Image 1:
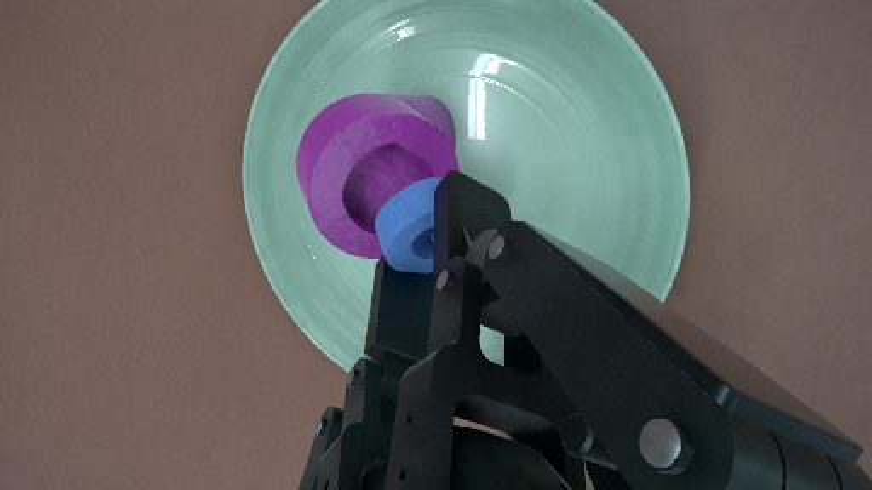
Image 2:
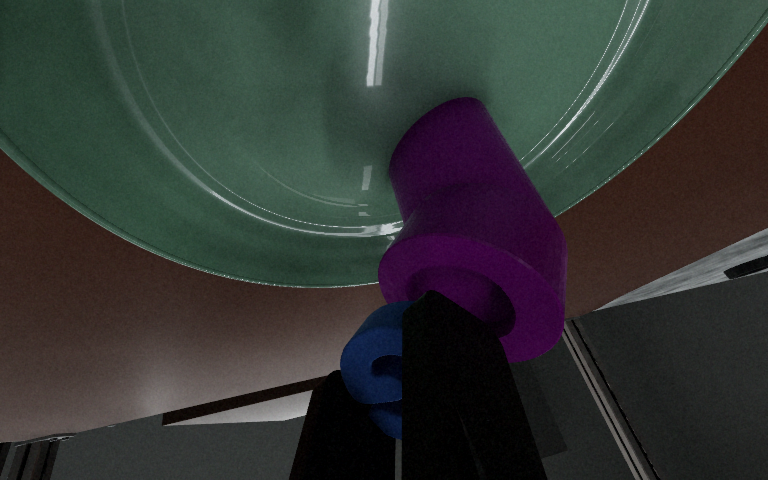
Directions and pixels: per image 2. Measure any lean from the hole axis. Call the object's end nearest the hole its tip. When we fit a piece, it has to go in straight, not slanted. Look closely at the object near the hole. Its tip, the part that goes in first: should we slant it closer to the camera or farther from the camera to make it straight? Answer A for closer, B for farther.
A
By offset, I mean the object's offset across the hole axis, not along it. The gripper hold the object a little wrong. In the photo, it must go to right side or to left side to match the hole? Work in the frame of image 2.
Right side
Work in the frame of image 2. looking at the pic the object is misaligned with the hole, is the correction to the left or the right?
to the right
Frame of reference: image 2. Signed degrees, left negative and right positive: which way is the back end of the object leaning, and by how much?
+1.6°
